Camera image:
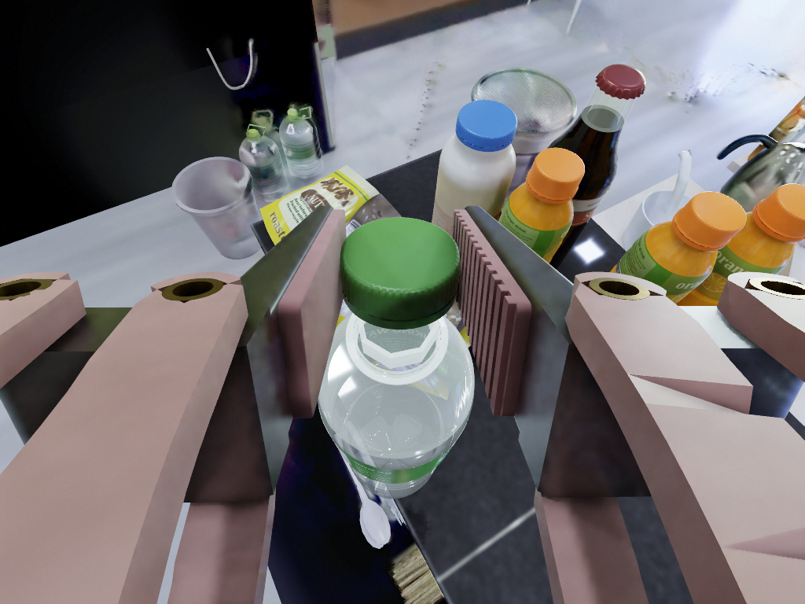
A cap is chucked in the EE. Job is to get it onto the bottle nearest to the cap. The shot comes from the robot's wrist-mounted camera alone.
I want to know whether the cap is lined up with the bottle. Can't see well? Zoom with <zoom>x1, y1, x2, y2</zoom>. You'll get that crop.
<zoom>320, 220, 530, 430</zoom>
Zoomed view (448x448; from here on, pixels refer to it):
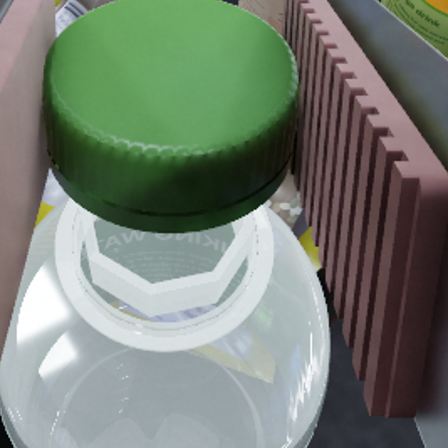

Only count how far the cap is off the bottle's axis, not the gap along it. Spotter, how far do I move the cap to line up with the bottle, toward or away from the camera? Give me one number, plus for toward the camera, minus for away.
+1.9 mm

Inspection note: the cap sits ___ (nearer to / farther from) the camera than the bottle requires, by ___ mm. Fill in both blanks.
Farther from, 1.9 mm

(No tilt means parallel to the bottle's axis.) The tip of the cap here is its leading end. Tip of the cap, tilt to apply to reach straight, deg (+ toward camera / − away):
-14.6°

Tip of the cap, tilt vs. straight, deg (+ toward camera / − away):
14.6°

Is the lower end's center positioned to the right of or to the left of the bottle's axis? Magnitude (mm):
right, 0.2 mm

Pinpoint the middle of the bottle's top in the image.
[165, 210]

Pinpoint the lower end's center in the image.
[169, 140]

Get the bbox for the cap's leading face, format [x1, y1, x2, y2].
[46, 63, 292, 233]

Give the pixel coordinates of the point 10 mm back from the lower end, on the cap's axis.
[170, 74]

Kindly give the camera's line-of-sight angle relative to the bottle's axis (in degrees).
27.0°

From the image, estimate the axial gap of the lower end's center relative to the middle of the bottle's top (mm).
14.9 mm

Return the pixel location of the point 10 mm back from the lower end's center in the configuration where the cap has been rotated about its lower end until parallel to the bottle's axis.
[171, 91]

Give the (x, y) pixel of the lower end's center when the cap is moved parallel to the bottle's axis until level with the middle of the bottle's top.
[167, 198]
